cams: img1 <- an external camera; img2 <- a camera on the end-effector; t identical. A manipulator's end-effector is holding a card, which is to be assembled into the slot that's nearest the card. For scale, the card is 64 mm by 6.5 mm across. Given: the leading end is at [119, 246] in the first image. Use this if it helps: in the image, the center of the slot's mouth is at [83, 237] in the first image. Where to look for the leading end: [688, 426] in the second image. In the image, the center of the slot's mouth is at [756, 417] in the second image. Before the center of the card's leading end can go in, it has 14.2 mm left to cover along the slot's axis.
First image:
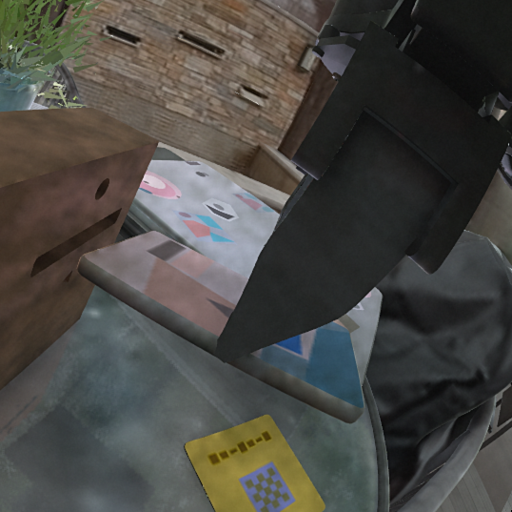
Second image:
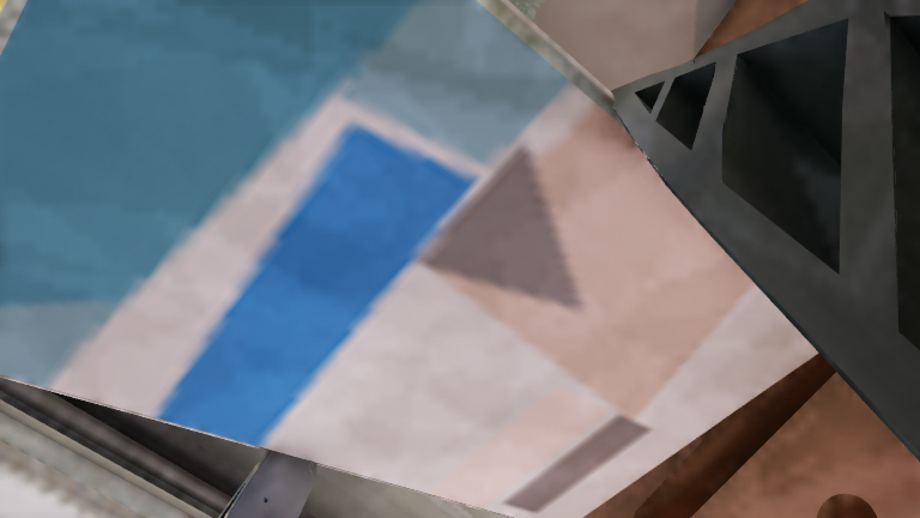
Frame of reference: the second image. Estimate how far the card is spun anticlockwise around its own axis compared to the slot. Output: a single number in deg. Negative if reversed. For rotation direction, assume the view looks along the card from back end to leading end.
-8
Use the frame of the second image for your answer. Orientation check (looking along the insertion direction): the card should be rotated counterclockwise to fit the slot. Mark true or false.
True
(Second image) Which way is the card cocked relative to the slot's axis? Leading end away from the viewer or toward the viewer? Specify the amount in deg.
9° away
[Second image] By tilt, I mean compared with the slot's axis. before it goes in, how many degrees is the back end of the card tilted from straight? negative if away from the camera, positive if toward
+9°
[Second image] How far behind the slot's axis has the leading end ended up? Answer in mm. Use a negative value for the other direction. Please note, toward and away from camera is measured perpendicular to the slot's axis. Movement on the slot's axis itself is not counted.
0
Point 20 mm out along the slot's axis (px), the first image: [123, 263]
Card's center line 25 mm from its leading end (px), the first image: [171, 275]
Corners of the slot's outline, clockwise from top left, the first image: [35, 258], [122, 207], [115, 222], [29, 278]
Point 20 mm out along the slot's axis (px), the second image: [680, 382]
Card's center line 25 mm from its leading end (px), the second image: [598, 381]
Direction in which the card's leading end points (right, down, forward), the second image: [0.73, 0.41, 0.54]
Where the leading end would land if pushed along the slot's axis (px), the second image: [742, 448]
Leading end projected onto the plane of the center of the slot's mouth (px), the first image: [92, 228]
